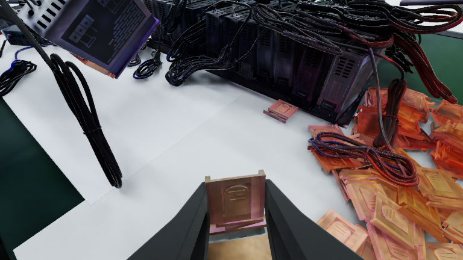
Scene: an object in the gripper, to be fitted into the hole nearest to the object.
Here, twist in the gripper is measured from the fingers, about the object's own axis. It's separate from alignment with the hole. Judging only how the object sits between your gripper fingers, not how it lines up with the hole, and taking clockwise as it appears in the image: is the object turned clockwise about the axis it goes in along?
No
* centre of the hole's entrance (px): (231, 231)
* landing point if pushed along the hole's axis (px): (237, 232)
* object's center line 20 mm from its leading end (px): (236, 201)
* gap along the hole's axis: 3 mm
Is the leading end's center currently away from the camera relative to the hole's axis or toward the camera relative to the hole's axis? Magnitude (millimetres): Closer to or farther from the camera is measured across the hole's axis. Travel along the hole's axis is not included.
0 mm
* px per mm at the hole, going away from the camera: 1.6
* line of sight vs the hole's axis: 37.9°
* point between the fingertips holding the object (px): (236, 189)
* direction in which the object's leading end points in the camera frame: [0.03, 0.90, 0.44]
